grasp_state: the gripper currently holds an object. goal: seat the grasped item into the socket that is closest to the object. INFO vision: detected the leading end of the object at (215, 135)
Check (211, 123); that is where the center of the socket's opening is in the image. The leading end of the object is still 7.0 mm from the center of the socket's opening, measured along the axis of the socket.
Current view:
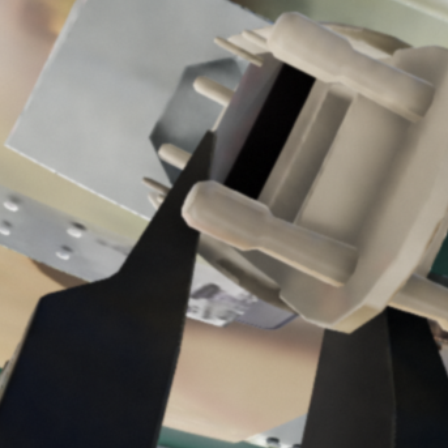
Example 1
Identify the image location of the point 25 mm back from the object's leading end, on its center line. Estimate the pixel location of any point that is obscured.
(245, 145)

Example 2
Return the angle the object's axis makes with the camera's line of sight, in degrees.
11

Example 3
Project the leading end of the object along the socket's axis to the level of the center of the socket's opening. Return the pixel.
(208, 133)

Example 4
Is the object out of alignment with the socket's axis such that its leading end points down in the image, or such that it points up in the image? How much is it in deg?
0°

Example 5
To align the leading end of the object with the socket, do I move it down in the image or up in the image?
Up

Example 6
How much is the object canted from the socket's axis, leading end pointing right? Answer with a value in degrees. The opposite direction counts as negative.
0

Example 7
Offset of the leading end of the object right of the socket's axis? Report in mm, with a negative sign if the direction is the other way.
-0.5
